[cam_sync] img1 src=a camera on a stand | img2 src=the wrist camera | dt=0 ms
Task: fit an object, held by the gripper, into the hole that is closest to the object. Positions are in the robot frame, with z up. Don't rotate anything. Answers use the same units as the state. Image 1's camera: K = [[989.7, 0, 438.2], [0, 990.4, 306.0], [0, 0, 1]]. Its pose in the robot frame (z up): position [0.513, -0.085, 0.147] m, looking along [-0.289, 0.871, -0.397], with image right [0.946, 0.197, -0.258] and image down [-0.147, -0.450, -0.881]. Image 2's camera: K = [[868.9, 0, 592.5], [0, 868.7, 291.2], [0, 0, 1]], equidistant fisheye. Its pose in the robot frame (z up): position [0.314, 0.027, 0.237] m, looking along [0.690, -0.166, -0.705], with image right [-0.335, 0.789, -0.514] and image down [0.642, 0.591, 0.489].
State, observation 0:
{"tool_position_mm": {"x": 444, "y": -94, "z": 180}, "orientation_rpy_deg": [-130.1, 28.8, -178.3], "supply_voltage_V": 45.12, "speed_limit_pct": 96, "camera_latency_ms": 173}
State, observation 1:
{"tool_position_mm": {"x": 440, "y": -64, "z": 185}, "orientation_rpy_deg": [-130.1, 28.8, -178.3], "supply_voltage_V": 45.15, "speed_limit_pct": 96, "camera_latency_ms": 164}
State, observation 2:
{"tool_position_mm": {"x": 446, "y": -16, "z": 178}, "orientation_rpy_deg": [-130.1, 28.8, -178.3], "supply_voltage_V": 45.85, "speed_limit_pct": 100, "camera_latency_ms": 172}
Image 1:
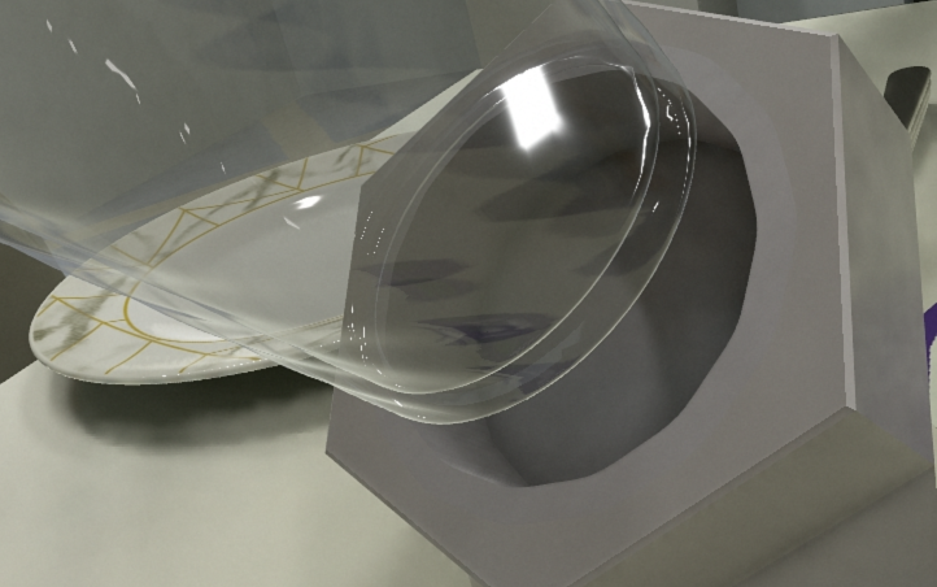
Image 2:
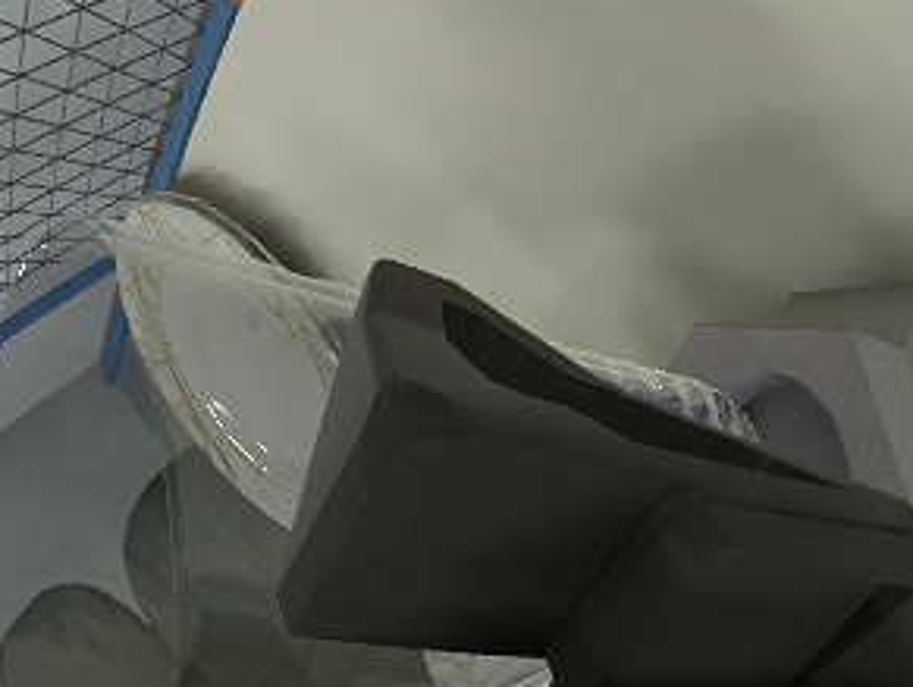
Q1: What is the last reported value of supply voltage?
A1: 45.85 V
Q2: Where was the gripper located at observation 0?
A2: {"x": 444, "y": -94, "z": 180}
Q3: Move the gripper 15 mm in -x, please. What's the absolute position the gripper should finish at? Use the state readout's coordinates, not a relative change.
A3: {"x": 431, "y": -16, "z": 178}
